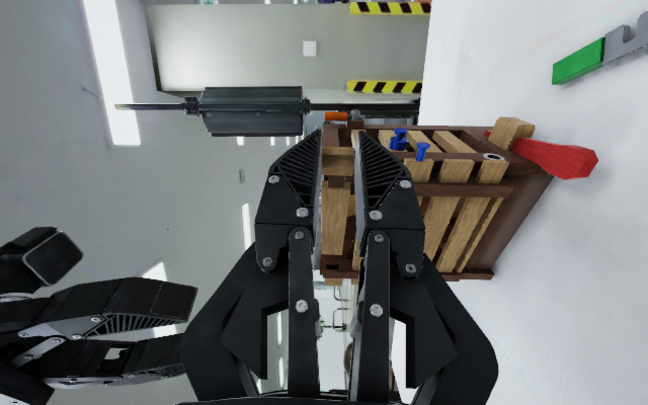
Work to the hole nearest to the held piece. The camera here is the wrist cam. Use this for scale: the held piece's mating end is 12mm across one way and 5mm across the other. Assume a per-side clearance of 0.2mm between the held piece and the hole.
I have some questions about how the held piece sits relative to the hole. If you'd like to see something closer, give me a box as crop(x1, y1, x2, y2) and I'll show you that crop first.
crop(300, 190, 410, 300)
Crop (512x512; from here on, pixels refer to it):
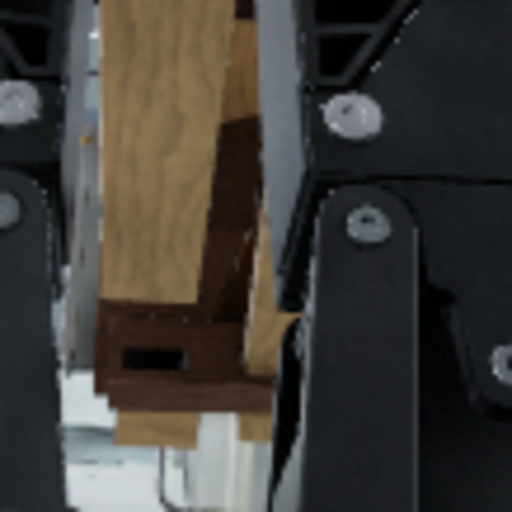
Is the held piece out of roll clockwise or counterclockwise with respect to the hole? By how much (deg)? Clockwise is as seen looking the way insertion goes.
Can't tell exactly from this view: somewhere between 18 degrees clockwise and 10 degrees counterclockwise. A closer look or another angle would help.
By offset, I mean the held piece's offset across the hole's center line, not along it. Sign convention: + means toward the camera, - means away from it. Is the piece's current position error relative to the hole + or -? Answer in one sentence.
The error is -.
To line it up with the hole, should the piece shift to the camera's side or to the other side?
the camera's side
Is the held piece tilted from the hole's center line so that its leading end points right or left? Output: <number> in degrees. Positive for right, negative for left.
-1
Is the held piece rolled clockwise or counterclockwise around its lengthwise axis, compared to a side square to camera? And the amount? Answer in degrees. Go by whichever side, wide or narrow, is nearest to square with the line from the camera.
Unclear from this view: somewhere between 10 degrees clockwise and 19 degrees counterclockwise. I'd look again from closer, or from another side.
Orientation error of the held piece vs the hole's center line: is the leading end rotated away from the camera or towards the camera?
away
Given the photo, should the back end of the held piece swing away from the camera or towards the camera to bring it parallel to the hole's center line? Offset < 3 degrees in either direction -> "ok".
away
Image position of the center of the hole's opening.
[154, 358]
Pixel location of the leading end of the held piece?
[148, 305]
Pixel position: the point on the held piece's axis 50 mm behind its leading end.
[155, 189]
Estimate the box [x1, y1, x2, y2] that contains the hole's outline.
[125, 348, 183, 369]
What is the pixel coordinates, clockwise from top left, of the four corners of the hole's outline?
[125, 348], [183, 350], [183, 369], [125, 367]
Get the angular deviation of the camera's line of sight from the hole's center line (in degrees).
39 degrees
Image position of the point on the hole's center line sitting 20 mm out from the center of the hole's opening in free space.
[157, 304]
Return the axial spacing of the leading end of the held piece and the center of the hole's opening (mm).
16.5 mm
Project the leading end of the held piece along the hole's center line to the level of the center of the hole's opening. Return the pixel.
[146, 350]
